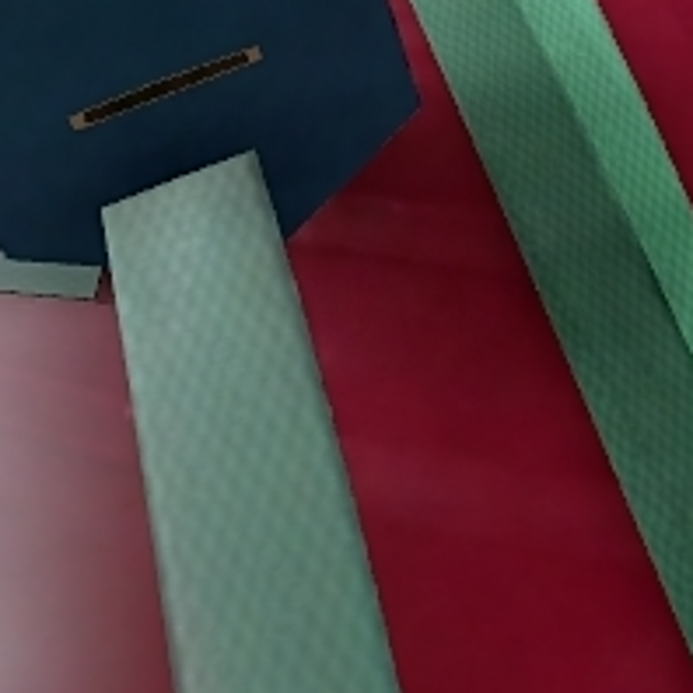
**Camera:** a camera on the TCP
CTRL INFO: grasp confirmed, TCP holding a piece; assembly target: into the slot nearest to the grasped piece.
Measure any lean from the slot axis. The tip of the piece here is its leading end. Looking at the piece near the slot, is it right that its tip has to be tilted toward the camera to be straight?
No

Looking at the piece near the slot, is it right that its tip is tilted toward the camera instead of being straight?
Yes

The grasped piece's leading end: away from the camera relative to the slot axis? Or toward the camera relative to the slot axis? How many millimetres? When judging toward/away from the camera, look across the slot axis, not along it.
6.7 mm away
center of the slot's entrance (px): (164, 87)
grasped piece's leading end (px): (178, 177)
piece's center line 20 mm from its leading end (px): (206, 349)
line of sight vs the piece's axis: 48°
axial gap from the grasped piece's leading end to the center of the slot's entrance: 5.8 mm
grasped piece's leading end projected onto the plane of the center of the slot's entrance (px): (172, 143)
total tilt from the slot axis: 12°
